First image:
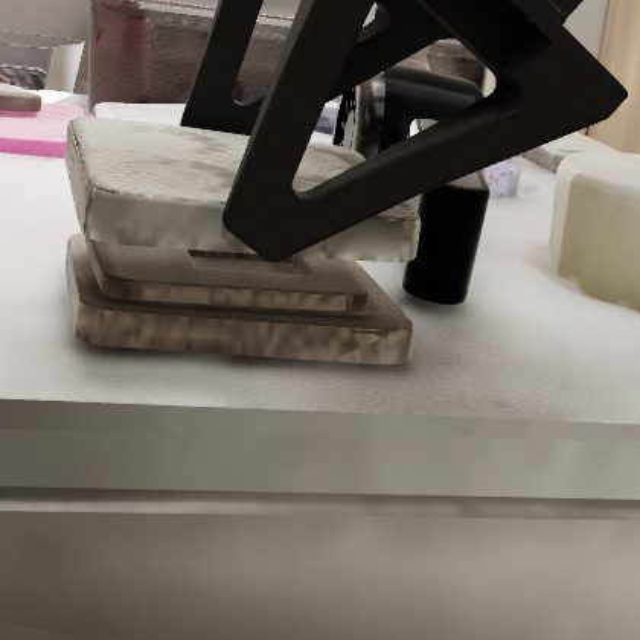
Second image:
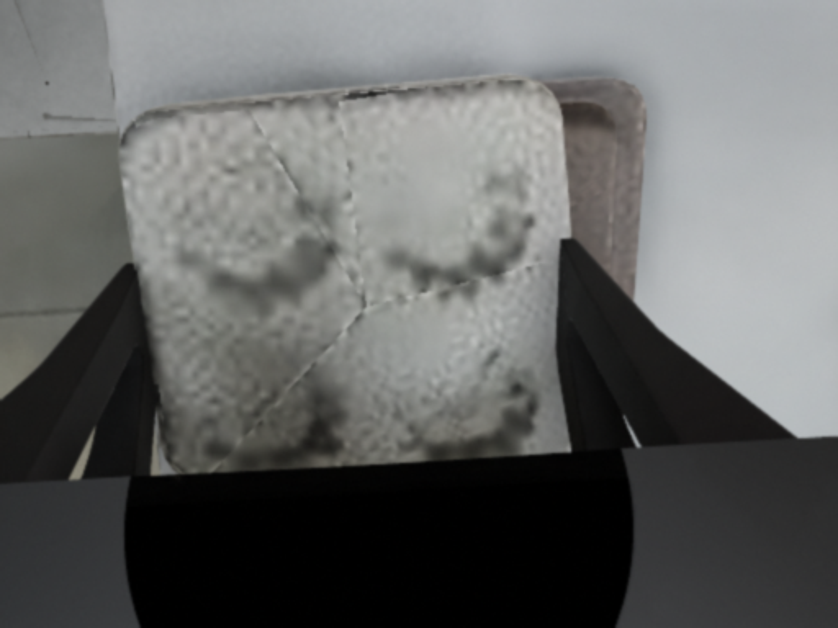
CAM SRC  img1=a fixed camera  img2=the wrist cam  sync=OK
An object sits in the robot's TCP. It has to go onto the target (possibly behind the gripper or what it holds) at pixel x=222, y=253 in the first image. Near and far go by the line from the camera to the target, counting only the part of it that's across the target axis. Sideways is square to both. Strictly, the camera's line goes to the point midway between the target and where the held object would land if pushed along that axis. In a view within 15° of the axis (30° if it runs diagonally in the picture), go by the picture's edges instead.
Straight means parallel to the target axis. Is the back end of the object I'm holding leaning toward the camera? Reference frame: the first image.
Yes.

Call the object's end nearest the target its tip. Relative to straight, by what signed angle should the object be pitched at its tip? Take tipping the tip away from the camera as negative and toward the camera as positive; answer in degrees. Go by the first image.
+4°

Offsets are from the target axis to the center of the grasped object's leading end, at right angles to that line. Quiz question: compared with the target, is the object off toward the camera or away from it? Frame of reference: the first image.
Toward it

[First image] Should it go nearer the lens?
No

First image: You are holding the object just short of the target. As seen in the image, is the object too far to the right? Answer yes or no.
Yes
